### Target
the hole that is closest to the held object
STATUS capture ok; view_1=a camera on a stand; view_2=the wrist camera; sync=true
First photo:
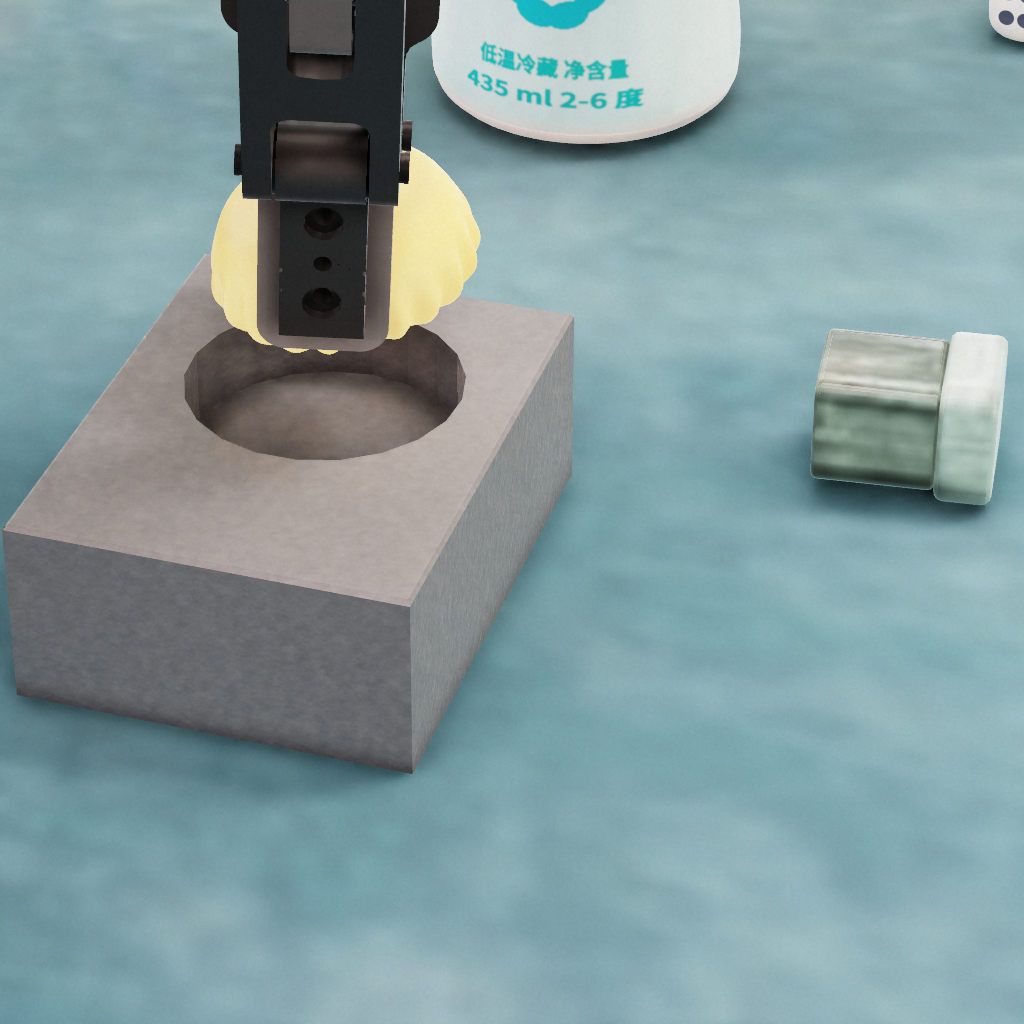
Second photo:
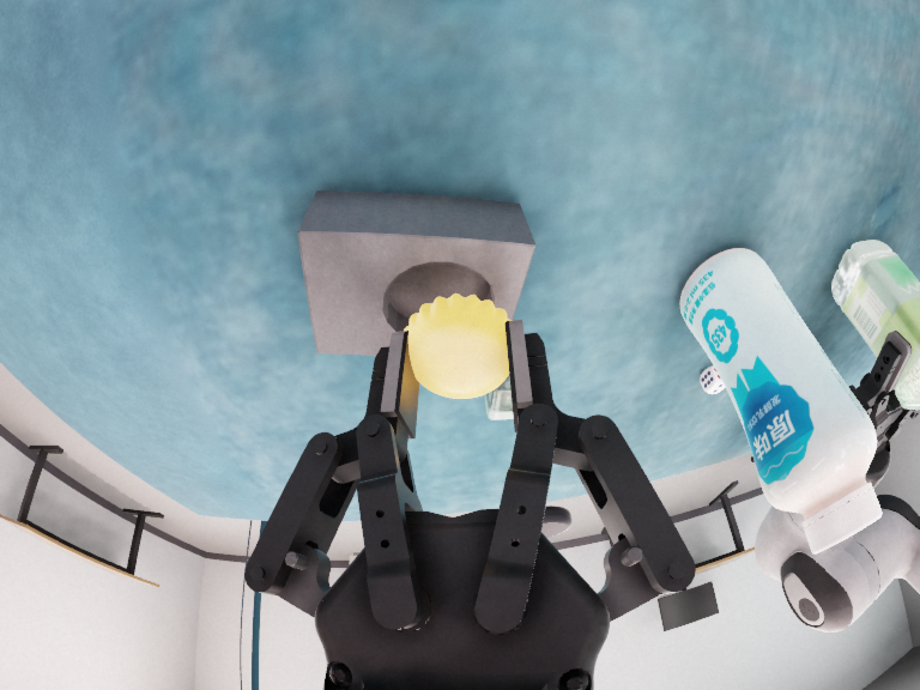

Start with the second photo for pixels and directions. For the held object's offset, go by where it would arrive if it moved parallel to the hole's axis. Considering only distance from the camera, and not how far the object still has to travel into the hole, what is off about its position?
It is too far from the camera

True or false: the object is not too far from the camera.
False

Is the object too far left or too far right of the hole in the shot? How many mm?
Right, 8.6 mm

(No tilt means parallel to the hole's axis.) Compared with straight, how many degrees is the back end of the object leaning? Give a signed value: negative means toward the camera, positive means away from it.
-9°

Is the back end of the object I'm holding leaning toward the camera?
Yes.

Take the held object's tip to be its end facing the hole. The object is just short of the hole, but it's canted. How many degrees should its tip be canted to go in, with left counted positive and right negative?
+6°
